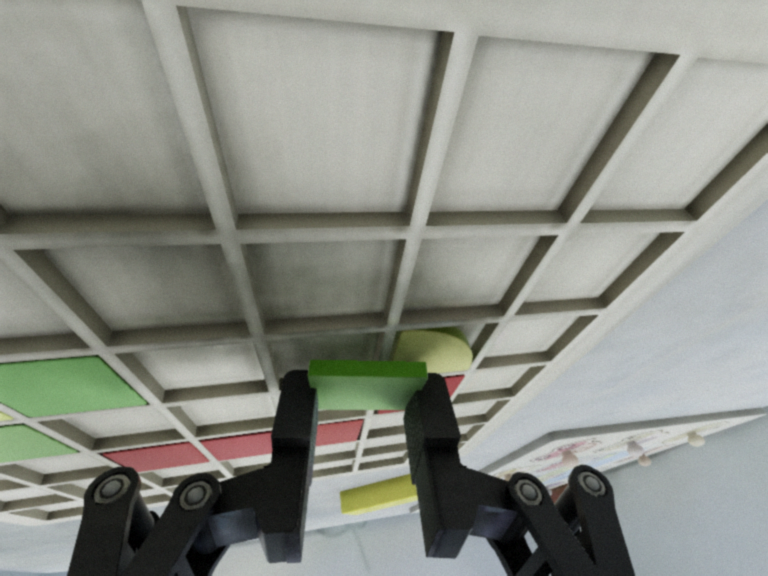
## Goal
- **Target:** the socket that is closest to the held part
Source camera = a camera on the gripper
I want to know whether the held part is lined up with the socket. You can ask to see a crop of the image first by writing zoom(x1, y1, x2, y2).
zoom(160, 130, 530, 500)
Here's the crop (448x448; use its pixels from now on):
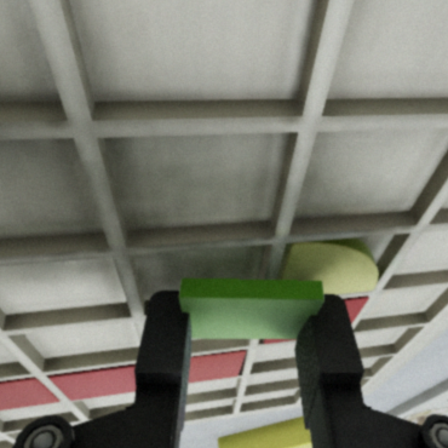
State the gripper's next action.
Tilt the held part's rear end 8° right and 4° towards the camera, pivoting on its leading end. Twist it 2° clockwise, as seen from its rear end. Shift the held part 9.0 mm left. Then push it straight in.
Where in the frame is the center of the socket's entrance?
(203, 282)
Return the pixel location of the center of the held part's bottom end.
(249, 303)
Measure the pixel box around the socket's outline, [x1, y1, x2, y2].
[127, 243, 273, 315]
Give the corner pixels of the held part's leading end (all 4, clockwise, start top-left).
(180, 277), (323, 280), (301, 323), (189, 322)
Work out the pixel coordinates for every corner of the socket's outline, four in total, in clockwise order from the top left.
(127, 255), (273, 243), (259, 303), (143, 315)
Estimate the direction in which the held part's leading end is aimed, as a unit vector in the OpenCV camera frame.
[-0.02, -0.83, 0.56]
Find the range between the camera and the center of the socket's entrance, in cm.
9.3 cm
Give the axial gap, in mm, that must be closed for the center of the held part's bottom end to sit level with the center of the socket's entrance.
6.1 mm
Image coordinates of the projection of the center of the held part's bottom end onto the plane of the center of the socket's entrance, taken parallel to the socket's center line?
(245, 277)
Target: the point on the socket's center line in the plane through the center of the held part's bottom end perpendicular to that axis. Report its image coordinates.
(205, 310)
